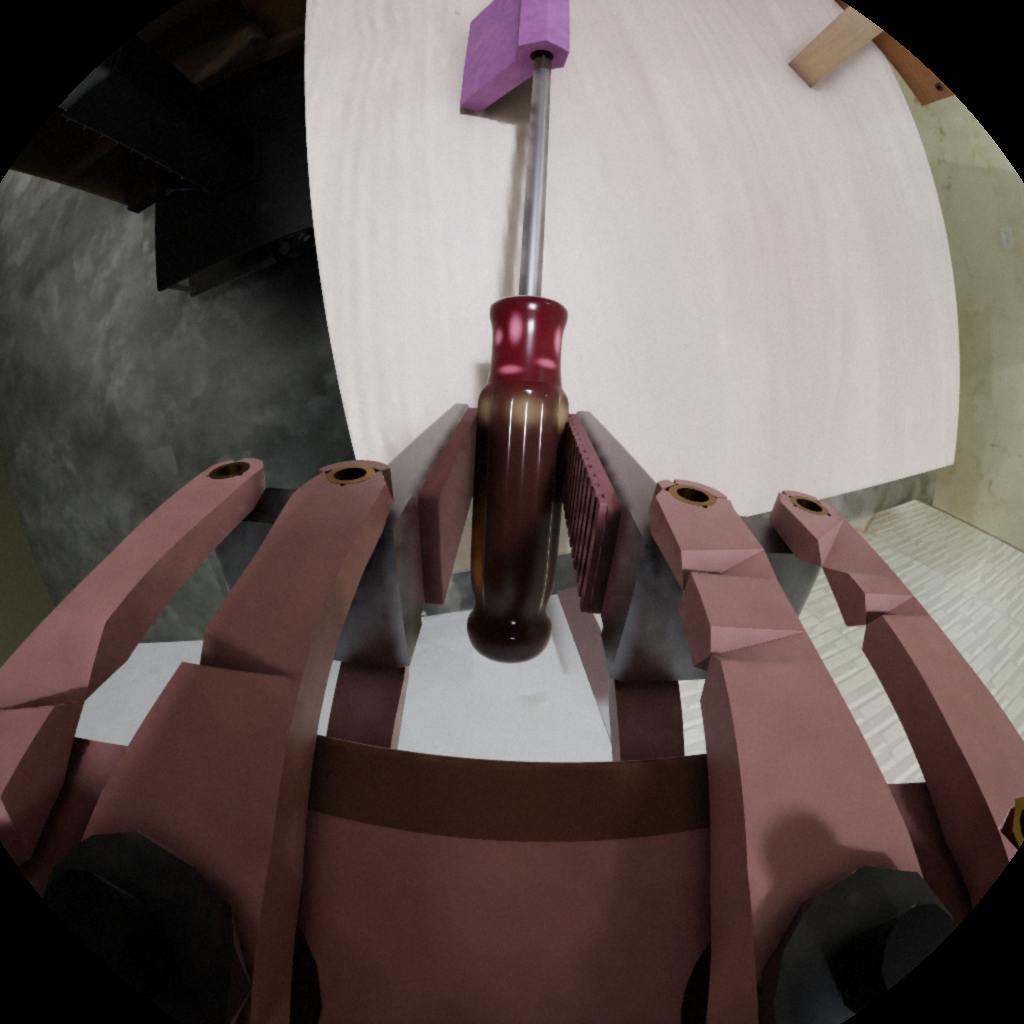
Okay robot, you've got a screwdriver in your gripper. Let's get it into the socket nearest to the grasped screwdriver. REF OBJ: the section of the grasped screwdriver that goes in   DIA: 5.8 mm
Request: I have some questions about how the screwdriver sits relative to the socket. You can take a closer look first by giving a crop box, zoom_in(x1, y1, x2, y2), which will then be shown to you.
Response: zoom_in(480, 20, 580, 120)
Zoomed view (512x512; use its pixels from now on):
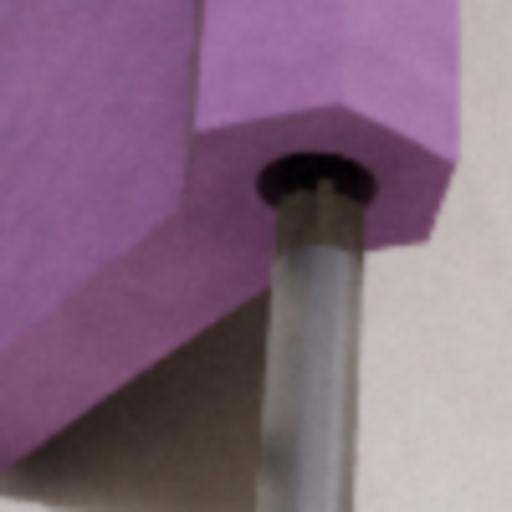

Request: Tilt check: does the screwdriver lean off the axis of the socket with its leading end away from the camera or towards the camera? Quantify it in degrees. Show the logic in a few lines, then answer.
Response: If it were straight, the screwdriver would be seen about 47° from end-on
It's seen about 37° from end-on
Its back end leans 47 - 37 = 10° towards the camera, so its leading end points away from the camera
=> Away, 10 degrees

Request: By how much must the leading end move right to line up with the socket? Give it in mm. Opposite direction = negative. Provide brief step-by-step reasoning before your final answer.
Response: Leading end at (322, 196), socket at (316, 186)
Gap along the axis ≈ 1.0 mm
Pushed straight in, it lands at (322, 188)
Its miss has a component of 6.0 px right
Scale that way ≈ 15.11 px/mm
Offset = 6.0 / 15.11 = 0.4 mm
=> -0.4
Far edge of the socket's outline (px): (315, 220)
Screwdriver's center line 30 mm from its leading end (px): (308, 454)
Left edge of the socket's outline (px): (254, 184)
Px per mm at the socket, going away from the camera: 8.4
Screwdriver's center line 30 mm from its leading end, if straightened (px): (310, 502)
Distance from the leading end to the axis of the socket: 0.4 mm
